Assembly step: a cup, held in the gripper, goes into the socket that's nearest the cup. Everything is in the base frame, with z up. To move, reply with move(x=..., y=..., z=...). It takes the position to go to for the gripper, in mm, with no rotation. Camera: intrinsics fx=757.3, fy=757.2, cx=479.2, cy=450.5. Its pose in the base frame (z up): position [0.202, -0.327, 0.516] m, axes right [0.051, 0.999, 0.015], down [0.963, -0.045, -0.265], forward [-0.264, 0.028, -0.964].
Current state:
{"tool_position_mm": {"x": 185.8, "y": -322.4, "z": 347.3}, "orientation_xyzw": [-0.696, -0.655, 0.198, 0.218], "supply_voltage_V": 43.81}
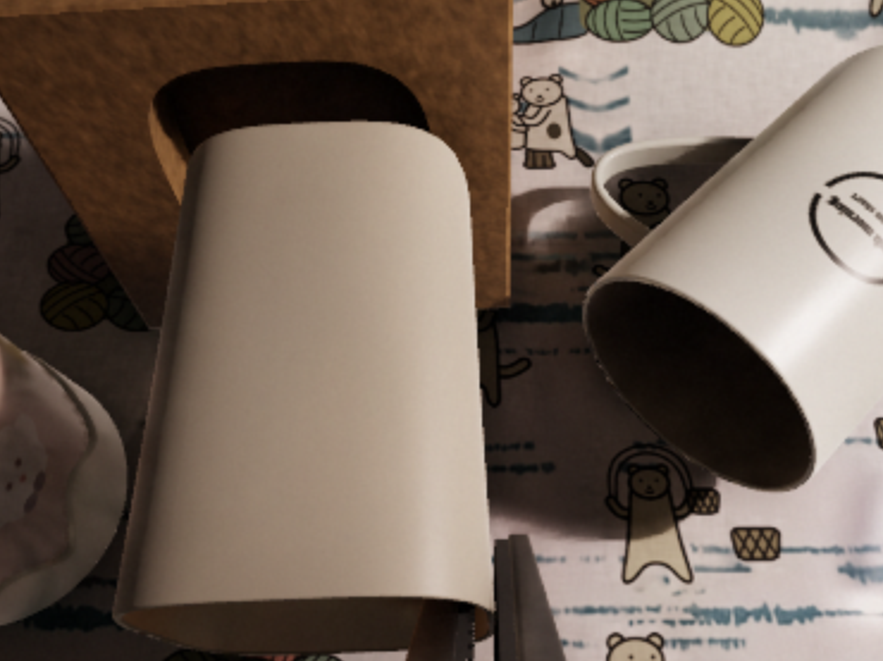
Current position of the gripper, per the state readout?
{"x": 185.8, "y": -322.4, "z": 347.3}

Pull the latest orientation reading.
[-0.696, -0.655, 0.198, 0.218]

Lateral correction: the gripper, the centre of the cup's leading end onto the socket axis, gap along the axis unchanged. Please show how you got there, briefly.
Now at {"x": 185.8, "y": -322.4, "z": 347.3}
Move by {"x": -0.2, "y": -9.3, "z": 0.8}
x: 185.8 - 0.2 = 185.6
y: -322.4 - 9.3 = -331.7
z: 347.3 + 0.8 = 348.1
Final answer: move(x=185.6, y=-331.7, z=348.1)
